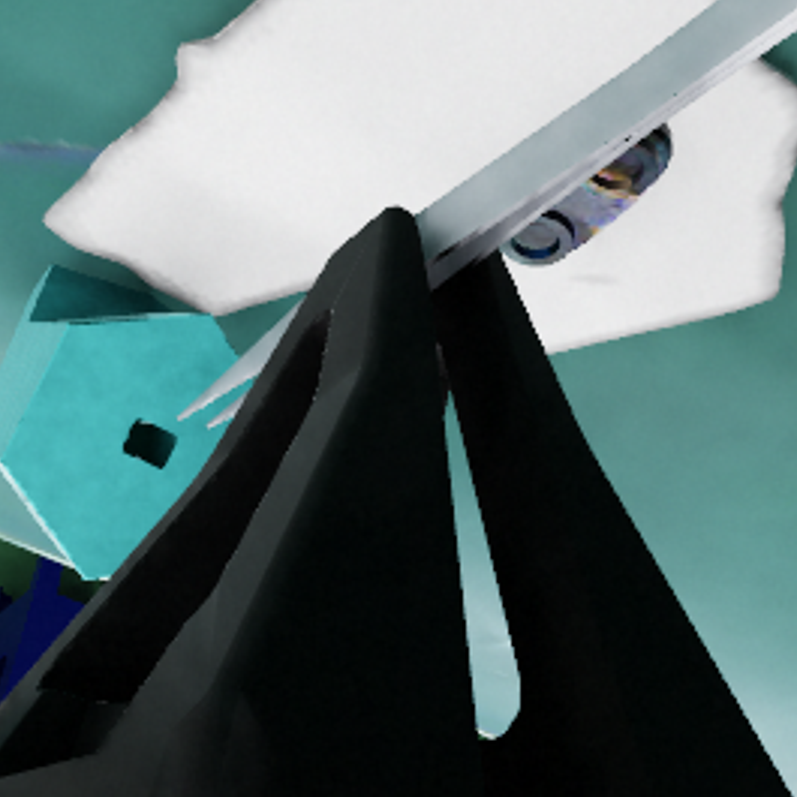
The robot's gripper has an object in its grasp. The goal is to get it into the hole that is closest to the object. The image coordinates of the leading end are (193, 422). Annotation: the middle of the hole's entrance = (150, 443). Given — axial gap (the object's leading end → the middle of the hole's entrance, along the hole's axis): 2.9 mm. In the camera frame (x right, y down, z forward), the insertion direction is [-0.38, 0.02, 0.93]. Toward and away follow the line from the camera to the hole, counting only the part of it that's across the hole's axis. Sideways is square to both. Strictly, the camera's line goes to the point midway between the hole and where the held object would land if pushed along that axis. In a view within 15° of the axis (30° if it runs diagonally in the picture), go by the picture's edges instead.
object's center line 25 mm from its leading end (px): (271, 365)
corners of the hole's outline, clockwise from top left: (136, 416), (179, 436), (163, 470), (119, 451)
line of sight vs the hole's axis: 15°
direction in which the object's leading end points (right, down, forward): [-0.53, 0.41, 0.74]
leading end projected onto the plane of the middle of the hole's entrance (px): (188, 420)
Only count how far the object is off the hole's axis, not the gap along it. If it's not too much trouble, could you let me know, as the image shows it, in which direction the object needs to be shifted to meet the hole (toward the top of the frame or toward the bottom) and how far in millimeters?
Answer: Toward the bottom of the frame, 5.6 mm
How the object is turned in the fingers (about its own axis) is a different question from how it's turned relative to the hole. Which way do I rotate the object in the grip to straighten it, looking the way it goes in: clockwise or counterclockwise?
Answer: clockwise
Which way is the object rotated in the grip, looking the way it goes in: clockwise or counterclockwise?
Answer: counterclockwise
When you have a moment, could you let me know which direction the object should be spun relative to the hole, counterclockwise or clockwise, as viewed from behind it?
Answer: Clockwise
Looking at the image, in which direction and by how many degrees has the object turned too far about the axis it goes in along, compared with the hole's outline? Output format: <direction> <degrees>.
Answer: counterclockwise 10
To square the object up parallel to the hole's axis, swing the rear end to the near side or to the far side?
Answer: near side
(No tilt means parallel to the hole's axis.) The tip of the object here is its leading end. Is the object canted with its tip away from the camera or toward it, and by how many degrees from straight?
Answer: Tip toward the camera, 3°
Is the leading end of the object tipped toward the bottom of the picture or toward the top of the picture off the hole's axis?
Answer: down
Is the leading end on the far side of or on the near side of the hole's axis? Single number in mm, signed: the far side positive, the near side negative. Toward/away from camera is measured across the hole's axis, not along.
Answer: +4.6
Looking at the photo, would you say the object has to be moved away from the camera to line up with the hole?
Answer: No
